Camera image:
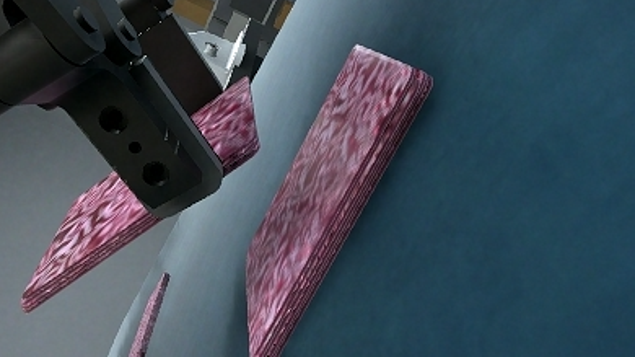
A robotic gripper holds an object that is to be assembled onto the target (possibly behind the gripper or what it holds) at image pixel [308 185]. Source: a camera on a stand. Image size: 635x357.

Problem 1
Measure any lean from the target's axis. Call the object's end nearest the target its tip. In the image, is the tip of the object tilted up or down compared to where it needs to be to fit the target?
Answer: down
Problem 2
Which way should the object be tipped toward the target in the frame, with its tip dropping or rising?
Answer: rising
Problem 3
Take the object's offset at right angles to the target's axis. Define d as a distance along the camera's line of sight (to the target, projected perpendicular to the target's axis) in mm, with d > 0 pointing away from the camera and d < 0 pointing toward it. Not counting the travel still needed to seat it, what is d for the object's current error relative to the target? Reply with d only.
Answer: 24
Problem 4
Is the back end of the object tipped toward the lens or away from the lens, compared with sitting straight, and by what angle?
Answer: Toward the lens, 17.4°
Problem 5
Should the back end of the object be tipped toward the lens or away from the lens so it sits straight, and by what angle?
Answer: Away from the lens, 17.4°
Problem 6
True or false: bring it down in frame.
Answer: False
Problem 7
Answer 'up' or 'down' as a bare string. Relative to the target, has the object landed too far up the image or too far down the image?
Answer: down
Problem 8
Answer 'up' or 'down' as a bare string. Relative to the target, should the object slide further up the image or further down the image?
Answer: up
